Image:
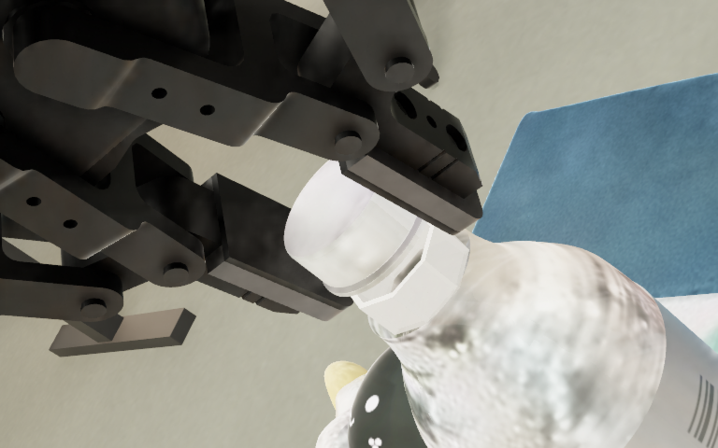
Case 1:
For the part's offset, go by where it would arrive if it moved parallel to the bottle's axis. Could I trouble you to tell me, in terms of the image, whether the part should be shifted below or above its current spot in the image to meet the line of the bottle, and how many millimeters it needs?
Below, 2.1 mm
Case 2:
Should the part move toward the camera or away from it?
toward
